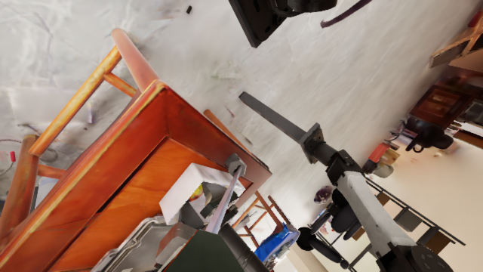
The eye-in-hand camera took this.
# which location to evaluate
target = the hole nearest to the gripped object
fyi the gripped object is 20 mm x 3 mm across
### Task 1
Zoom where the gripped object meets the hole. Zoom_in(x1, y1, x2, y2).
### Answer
zoom_in(190, 110, 290, 210)
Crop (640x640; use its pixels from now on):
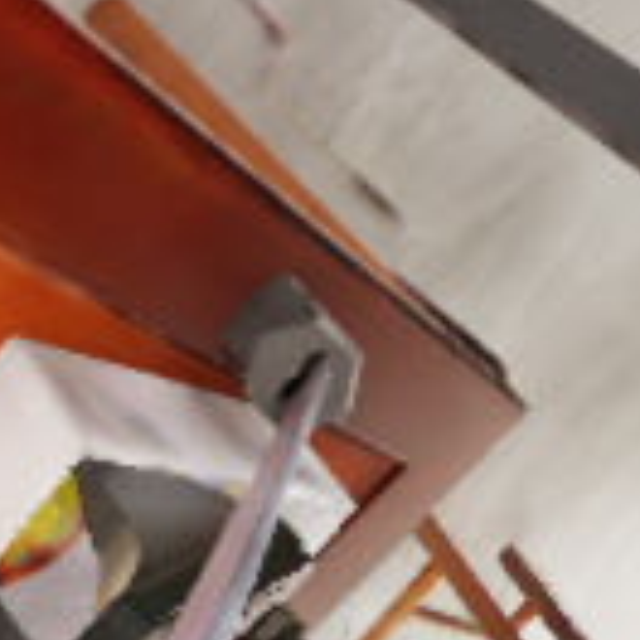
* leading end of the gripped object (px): x=306, y=398
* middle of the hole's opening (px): x=298, y=377
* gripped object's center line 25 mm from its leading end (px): x=300, y=412
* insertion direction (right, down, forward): [0.11, 0.11, 0.99]
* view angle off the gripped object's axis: 9 degrees
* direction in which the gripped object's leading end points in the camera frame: [0.05, 0.06, 1.00]
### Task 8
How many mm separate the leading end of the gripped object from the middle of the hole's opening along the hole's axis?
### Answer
Unclear when looking along the axis: probably 0 to 33 mm. A look from the side would settle it.
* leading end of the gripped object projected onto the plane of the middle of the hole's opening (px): x=307, y=397
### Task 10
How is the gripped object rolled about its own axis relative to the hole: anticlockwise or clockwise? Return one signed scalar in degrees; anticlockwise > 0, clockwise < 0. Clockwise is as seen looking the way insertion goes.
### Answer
5
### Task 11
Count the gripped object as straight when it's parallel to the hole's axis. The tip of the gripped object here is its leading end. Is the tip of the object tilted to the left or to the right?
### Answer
The tip is tilted to the left.
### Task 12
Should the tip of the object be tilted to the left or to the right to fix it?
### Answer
The tip should be tilted to the right.
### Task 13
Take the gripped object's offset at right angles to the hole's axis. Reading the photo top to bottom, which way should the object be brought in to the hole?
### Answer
Toward the top
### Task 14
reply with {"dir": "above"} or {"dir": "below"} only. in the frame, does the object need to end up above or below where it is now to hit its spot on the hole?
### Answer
{"dir": "above"}
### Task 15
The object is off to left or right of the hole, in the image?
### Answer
Right
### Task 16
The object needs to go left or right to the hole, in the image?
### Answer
Left
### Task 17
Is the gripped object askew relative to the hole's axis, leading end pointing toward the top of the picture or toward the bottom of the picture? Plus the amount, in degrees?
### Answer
3 degrees up
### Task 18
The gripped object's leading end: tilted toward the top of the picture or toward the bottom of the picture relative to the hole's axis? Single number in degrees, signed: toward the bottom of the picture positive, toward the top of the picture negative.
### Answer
-3
